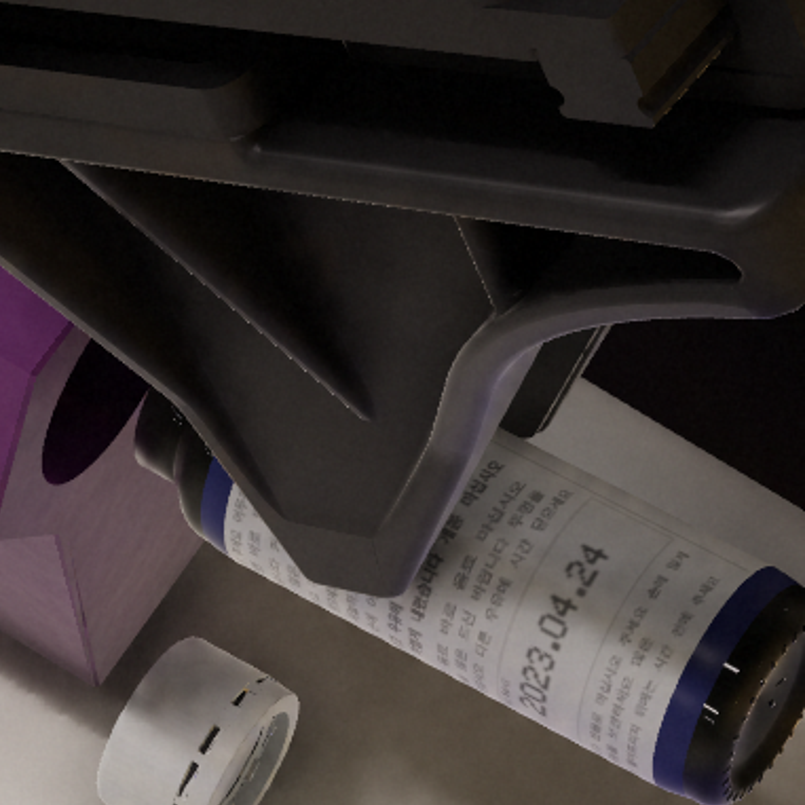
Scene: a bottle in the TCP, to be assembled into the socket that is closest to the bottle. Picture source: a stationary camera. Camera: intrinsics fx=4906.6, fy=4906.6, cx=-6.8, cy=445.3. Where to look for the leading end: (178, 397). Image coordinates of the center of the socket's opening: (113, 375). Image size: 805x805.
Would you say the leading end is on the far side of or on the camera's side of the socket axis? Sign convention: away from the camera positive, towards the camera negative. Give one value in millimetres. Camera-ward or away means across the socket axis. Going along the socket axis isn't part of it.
-1.9
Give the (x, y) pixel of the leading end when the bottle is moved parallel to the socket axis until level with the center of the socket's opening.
(115, 360)
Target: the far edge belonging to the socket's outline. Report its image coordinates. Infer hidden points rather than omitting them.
(145, 393)
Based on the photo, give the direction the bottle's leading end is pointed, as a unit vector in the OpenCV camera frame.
[-0.81, -0.43, 0.40]
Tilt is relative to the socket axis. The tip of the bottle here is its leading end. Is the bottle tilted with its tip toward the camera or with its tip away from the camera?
It's tilted 6° with its tip away from the camera.
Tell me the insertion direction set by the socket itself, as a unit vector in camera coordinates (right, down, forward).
[-0.82, -0.49, 0.31]
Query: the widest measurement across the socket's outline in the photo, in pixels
252
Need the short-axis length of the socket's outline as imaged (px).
75
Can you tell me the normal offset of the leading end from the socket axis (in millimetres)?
2.4
